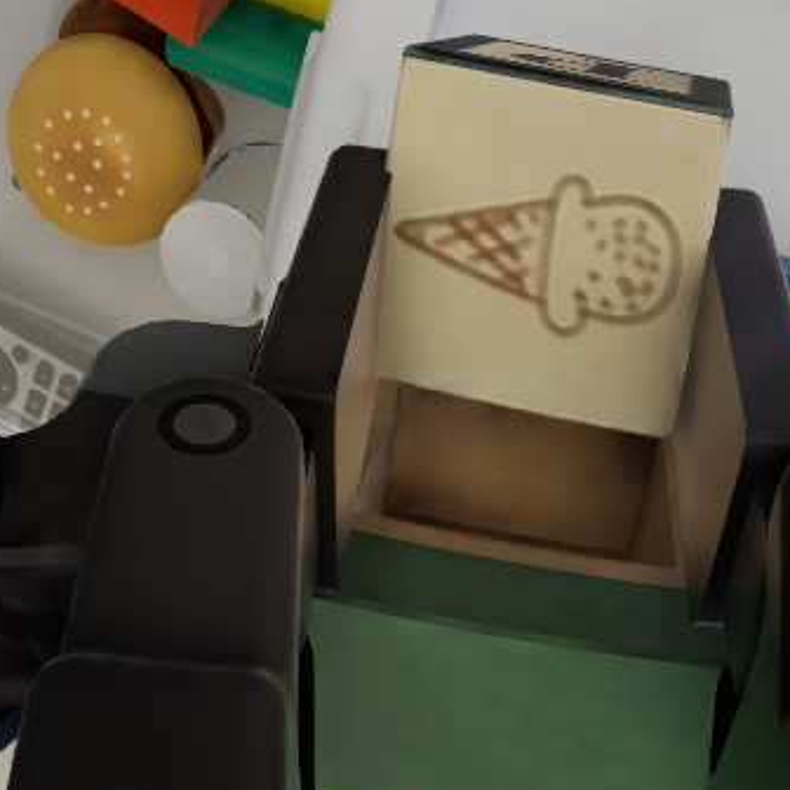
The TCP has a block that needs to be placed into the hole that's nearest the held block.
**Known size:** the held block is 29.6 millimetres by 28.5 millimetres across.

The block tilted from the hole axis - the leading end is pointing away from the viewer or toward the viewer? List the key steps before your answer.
If it were straight, the block would be seen about 65° from end-on
It's seen about 70° from end-on
Its rear end leans 70 - 65 = 5° away from the viewer, so its leading end points toward the viewer
Answer: toward
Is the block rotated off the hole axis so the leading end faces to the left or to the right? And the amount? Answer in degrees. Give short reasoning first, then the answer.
Leading end at [534, 362]
30 mm back along its center line: [585, 75]
If it were straight, that would be at [589, 79]
The difference has a component of 5.1 px to the left
At about 10.39 px/mm, that's 5.1 / 10.39 = 0.5 mm
Its rear end leans asin(0.5 / 30) = 1° that way, so its leading end points to the right
Answer: right, 1°
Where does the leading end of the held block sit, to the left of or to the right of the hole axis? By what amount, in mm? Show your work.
Leading end at [534, 362], hole at [523, 467]
Gap along the axis ≈ 13.2 mm
Pushed straight in, it lands at [513, 472]
Its miss has a component of 9.2 px to the left
Scale that way ≈ 9.49 px/mm
Offset = 9.2 / 9.49 = 1.0 mm
Answer: left, 1.0 mm
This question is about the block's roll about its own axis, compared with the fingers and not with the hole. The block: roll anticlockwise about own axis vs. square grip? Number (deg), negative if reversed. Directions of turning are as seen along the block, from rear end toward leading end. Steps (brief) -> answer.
Across its leading end, its midline runs from [395, 331] to [677, 391]
Square in the fingers, that would run from [391, 338] to [676, 382]
So it's rolled about 10° clockwise
Answer: -10
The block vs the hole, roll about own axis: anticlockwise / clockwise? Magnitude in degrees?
clockwise, 7°
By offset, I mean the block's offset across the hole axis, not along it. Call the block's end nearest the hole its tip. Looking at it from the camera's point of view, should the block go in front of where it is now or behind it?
behind
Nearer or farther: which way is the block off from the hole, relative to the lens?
Nearer
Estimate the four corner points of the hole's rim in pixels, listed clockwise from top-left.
[402, 379], [663, 427], [676, 569], [349, 509]
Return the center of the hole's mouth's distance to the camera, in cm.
12.7 cm
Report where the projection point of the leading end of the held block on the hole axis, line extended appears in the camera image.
[545, 359]
